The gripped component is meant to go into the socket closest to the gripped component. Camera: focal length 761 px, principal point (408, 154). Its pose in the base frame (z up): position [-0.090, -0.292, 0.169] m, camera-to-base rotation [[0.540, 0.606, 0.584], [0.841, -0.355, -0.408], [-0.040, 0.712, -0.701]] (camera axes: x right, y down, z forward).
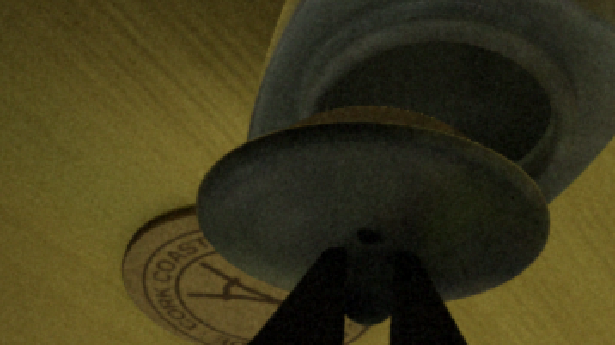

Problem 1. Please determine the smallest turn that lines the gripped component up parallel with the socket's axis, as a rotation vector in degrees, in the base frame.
[-5, -9, 0]

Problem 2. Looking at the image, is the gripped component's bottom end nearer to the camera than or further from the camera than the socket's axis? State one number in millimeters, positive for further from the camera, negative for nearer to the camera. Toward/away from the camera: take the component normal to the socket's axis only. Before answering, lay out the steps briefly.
Leading end at (377, 171), socket at (439, 138)
Gap along the axis ≈ 8.1 mm
Pushed straight in, it lands at (380, 137)
Its miss has a component of 2.8 px further from the camera
Scale that way ≈ 4.11 px/mm
Offset = 2.8 / 4.11 = 0.7 mm
Answer: 0.7

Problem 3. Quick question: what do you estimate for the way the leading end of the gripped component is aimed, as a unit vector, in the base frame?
[-0.15, 0.10, -0.98]

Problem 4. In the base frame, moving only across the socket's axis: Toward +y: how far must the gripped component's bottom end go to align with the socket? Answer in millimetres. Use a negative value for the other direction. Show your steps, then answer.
Move to the right ≈ 10.2 mm, along [0.57, 0.82, 0.00]
Move further from the camera ≈ -0.7 mm, along [0.82, -0.57, 0.00]
y: 10.2 × 0.82 + -0.7 × -0.57 = 8.8 mm
Answer: 8.8

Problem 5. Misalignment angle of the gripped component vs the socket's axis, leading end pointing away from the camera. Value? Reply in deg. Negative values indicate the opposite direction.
-10

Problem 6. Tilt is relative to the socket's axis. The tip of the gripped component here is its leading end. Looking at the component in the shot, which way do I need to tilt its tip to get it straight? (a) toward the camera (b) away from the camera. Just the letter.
b

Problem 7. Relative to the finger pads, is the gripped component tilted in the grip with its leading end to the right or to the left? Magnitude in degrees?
0 degrees

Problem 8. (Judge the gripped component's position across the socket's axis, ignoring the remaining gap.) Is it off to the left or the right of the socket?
left

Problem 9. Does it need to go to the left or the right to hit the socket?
right

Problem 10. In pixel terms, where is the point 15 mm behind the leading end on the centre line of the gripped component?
(371, 251)

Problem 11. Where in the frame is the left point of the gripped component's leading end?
(268, 166)

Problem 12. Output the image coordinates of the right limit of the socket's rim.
(557, 144)

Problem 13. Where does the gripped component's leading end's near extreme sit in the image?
(377, 103)

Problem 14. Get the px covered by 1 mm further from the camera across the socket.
4.1

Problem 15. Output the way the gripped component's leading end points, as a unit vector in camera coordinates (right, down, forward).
[0.04, -0.83, 0.56]

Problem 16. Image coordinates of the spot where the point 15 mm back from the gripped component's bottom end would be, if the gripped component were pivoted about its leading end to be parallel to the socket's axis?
(370, 242)

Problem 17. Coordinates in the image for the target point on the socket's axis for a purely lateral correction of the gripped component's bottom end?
(438, 171)
